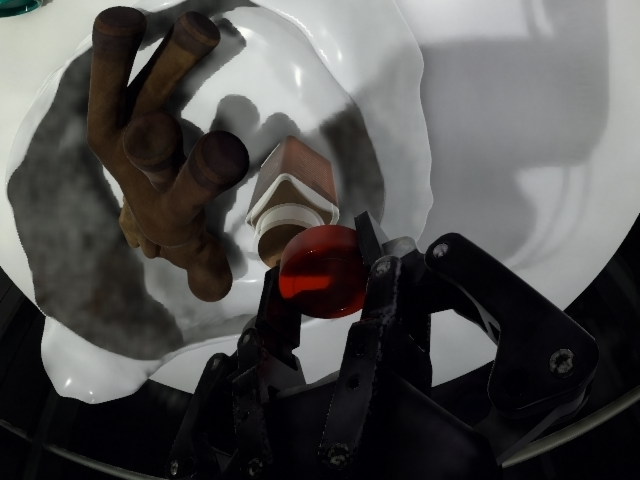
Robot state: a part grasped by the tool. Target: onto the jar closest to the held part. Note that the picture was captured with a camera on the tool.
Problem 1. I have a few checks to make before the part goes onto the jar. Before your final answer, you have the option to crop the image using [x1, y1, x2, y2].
[200, 140, 470, 410]
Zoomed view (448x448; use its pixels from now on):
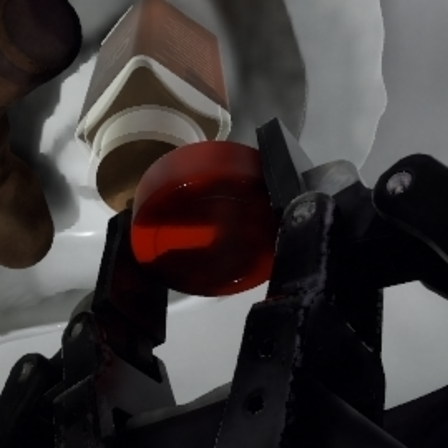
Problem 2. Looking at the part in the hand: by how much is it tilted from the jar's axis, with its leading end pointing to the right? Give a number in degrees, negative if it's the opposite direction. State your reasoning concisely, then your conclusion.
Leading end at (212, 206)
10 mm back along its center line: (214, 231)
If it were straight, that would be at (214, 232)
The difference has a component of 0.5 px to the left
At about 3.78 px/mm, that's 0.5 / 3.78 = 0.1 mm
Its tail end leans asin(0.1 / 10) = 1° that way, so its leading end points to the right
So: +1
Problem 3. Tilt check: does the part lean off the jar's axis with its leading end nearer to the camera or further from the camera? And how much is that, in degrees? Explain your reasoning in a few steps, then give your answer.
If it were straight, the part would be seen about 43° from end-on
It's seen about 40° from end-on
Its tail end leans 43 - 40 = 3° nearer to the camera, so its leading end points further from the camera
So: Further, 3°
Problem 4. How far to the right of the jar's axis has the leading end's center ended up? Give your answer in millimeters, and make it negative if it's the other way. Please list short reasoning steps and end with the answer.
Leading end at (212, 206), jar at (148, 183)
Gap along the axis ≈ 14.3 mm
Pushed straight on, it lands at (210, 174)
Its miss has a component of 62.1 px to the right
Scale that way ≈ 3.31 px/mm
Offset = 62.1 / 3.31 = 18.8 mm
So: +18.8
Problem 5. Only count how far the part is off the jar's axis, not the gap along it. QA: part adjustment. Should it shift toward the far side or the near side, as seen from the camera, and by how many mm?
Far side, 3.7 mm
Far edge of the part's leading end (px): (209, 262)
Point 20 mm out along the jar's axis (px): (145, 230)
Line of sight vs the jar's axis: 40°
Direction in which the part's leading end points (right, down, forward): [-0.02, -0.57, 0.82]
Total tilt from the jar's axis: 3°
